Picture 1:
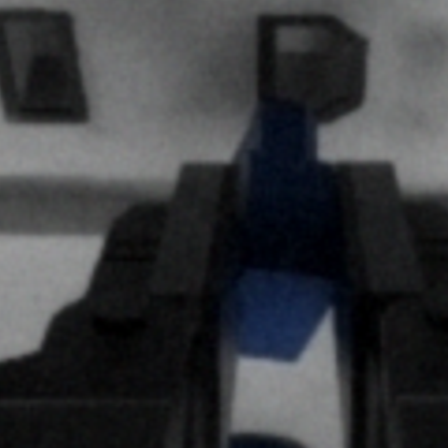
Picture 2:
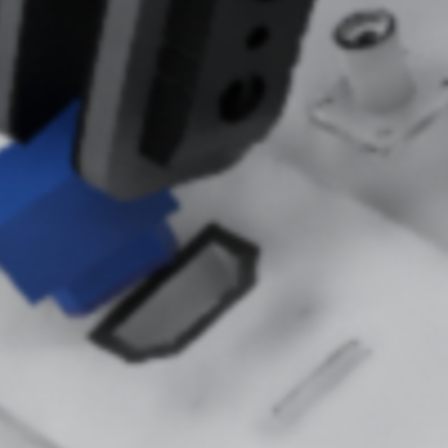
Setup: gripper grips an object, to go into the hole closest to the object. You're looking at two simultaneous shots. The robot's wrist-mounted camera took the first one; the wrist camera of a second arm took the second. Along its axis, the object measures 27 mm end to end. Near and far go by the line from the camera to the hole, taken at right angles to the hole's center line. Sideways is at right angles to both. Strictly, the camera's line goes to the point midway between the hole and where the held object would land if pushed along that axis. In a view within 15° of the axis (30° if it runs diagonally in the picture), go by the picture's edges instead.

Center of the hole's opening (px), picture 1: [311, 72]
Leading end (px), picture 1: [274, 135]
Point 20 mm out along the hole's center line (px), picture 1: [309, 195]
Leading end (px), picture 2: [117, 271]
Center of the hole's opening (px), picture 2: [181, 298]
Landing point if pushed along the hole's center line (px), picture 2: [138, 303]
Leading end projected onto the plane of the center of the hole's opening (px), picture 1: [276, 89]
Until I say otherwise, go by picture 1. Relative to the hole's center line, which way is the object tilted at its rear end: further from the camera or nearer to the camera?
Further
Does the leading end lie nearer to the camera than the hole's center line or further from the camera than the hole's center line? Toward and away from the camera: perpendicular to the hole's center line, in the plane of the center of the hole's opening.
Further
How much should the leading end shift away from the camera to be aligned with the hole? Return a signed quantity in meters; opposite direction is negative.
-0.0038
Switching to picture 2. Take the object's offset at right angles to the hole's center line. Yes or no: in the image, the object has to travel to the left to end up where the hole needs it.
No
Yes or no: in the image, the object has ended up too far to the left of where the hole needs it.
Yes
